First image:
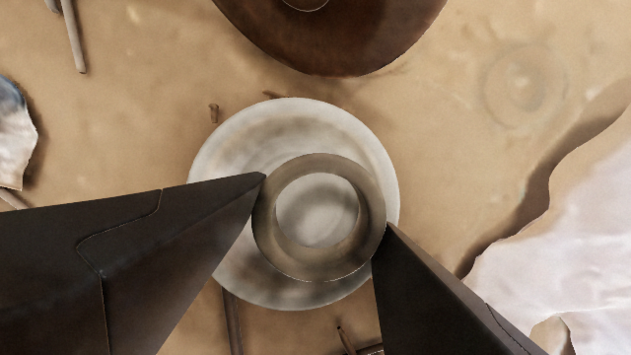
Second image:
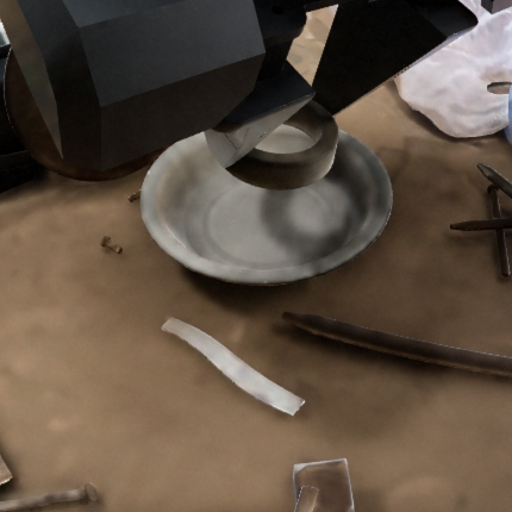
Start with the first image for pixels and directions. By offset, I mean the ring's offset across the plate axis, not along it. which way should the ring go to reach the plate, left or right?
left

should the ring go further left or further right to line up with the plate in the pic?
further left

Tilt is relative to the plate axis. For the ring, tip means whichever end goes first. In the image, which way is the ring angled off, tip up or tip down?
Tip up

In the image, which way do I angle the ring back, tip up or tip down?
Tip down

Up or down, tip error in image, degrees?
Up 7°
